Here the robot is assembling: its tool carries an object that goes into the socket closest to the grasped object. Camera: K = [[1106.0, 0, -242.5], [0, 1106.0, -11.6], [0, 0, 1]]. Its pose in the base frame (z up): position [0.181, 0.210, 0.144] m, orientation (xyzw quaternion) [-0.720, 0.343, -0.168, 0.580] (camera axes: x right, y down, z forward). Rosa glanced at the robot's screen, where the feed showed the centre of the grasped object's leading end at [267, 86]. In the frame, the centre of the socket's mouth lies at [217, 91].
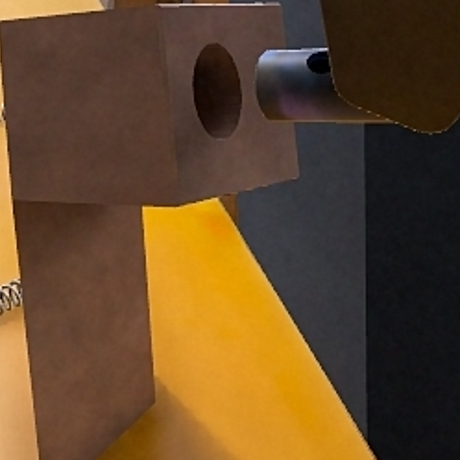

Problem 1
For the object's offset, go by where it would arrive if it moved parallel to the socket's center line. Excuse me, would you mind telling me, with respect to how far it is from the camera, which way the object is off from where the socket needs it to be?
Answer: Too far from the camera
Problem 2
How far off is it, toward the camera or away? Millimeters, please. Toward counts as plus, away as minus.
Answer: -2.5 mm
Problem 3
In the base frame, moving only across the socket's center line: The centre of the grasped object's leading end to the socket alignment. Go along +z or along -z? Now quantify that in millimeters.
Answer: 0.5 mm +z
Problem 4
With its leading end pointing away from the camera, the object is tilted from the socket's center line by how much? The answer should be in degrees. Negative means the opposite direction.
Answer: -5
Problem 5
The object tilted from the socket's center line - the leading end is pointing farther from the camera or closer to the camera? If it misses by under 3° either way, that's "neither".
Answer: closer
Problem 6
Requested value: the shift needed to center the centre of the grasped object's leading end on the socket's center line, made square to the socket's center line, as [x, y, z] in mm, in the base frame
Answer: [-2.5, 0.1, 0.5]
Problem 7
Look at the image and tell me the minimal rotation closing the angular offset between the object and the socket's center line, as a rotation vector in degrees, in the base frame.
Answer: [-3, -1, -4]
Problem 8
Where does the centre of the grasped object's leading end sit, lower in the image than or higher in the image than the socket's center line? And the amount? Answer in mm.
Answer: 0.4 mm higher
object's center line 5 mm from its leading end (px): [311, 85]
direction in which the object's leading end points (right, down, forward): [-0.70, 0.08, 0.71]
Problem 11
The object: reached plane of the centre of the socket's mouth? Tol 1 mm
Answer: no
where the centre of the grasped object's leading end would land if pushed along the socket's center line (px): [228, 87]
